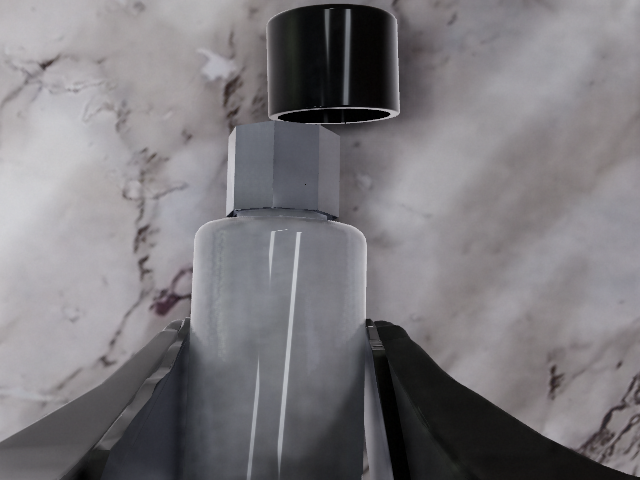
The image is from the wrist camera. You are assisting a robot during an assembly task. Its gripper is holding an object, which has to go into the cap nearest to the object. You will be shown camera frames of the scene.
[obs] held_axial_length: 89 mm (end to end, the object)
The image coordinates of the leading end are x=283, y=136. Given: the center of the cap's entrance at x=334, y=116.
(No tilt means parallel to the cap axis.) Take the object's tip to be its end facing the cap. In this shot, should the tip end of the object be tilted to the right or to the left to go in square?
It should be tilted to the left.

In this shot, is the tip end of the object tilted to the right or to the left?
It's tilted to the right.

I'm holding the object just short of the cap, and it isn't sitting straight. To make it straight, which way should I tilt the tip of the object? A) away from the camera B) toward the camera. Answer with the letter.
B

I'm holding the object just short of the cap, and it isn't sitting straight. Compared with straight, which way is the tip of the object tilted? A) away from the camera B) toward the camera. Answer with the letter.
A

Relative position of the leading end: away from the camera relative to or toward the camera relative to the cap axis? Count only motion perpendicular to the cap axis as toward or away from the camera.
toward
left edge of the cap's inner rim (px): x=277, y=117
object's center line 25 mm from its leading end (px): x=280, y=258
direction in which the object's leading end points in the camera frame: [0.02, -0.99, 0.13]
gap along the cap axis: 4.7 mm
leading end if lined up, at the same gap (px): x=334, y=138
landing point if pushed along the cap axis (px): x=283, y=112
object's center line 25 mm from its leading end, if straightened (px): x=288, y=258
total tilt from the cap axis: 11°
